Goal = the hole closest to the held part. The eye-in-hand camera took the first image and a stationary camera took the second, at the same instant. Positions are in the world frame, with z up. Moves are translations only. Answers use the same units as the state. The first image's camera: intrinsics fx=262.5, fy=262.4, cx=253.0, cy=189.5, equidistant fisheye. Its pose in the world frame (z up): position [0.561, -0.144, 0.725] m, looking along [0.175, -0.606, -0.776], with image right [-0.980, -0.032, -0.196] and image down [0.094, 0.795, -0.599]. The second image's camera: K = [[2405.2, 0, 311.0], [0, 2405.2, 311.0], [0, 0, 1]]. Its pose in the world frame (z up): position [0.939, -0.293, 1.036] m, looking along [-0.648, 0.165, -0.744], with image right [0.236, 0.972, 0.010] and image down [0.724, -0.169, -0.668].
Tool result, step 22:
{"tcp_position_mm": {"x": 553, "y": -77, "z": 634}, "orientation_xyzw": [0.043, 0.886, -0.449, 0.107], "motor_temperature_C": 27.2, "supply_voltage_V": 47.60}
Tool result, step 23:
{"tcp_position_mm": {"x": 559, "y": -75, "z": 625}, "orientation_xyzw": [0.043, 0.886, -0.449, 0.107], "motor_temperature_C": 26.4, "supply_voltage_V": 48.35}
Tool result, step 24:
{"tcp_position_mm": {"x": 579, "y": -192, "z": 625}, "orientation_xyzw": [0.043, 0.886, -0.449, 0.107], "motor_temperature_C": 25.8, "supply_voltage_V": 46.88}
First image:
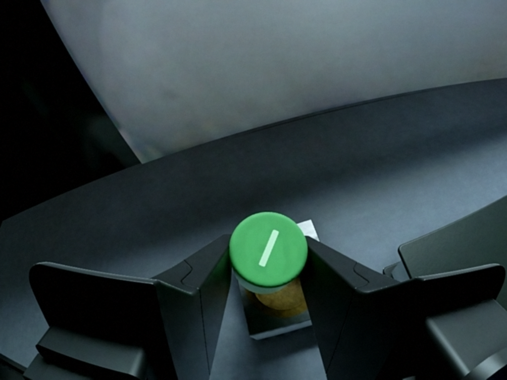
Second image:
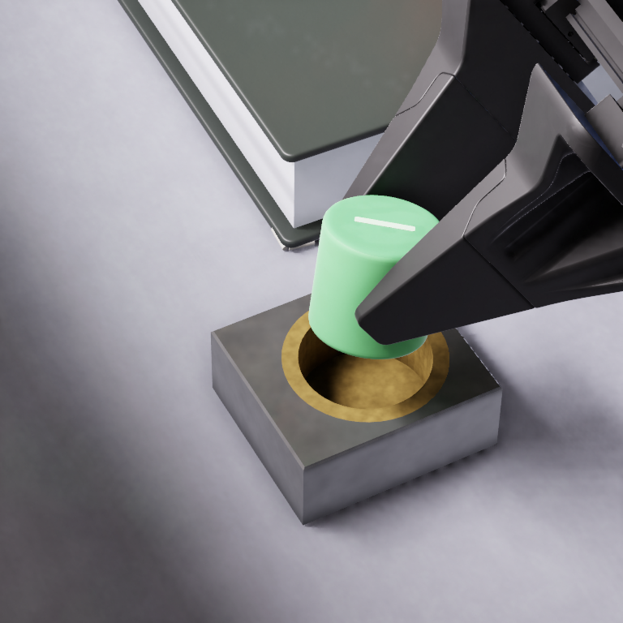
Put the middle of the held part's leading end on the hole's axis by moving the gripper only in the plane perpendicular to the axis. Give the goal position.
{"x": 572, "y": -190, "z": 625}

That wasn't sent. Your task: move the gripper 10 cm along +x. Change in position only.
{"x": 100, "y": 0, "z": 0}
